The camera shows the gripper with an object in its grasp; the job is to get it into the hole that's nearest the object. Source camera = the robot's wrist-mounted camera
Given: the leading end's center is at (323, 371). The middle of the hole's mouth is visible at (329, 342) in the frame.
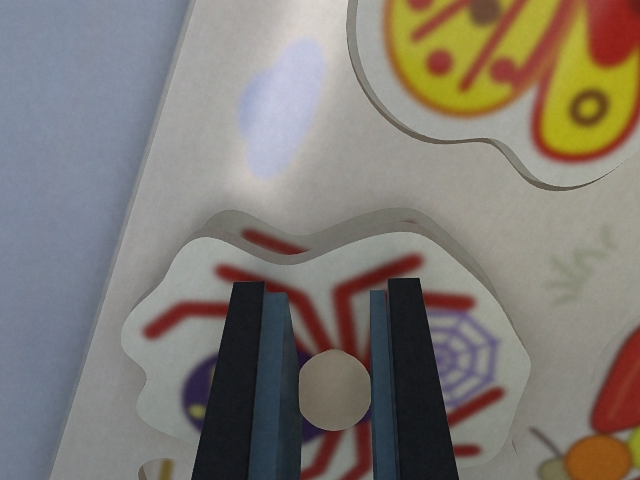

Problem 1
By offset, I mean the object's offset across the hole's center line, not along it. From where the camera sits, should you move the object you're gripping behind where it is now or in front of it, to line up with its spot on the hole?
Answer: Behind
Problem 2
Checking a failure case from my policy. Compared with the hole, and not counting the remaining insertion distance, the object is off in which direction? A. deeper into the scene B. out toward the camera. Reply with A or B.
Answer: B
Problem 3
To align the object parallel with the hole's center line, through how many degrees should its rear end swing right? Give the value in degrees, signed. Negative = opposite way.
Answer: -1
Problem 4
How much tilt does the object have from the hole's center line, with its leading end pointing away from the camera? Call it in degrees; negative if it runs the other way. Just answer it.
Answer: 0
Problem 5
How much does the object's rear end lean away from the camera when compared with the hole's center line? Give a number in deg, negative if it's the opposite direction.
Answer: 0
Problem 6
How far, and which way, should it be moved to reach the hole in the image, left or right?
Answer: 0.7 mm right
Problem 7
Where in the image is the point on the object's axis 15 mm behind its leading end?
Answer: (319, 433)
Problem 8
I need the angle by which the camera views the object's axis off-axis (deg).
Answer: 39 degrees
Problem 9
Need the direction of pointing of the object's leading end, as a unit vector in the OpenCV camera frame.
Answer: [0.04, -0.46, 0.89]
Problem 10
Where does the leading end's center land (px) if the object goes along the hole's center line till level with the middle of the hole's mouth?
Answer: (326, 328)
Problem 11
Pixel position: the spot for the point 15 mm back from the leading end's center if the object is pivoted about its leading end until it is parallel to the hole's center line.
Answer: (318, 432)
